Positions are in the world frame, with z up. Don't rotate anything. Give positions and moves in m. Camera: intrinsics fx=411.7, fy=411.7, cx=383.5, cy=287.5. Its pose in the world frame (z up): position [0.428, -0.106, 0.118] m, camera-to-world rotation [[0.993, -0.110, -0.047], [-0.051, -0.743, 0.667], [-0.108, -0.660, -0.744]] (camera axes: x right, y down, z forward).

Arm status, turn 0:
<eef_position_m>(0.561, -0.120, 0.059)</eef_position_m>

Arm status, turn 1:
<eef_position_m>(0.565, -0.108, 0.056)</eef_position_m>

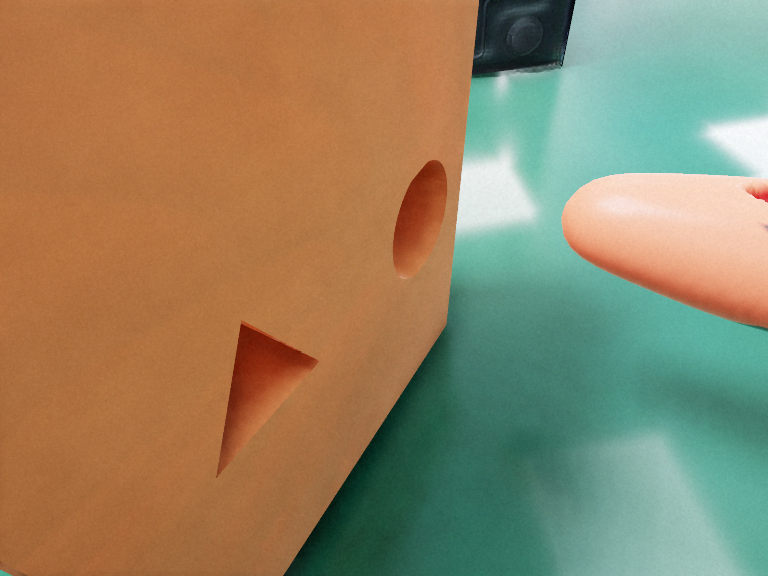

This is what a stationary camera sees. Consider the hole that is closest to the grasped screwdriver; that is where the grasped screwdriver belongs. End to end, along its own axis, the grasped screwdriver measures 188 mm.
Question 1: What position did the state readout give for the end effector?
(0.565, -0.108, 0.056)

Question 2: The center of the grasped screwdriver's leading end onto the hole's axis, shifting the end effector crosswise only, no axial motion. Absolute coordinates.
(0.561, -0.115, 0.050)

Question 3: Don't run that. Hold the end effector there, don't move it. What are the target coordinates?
(0.565, -0.108, 0.056)
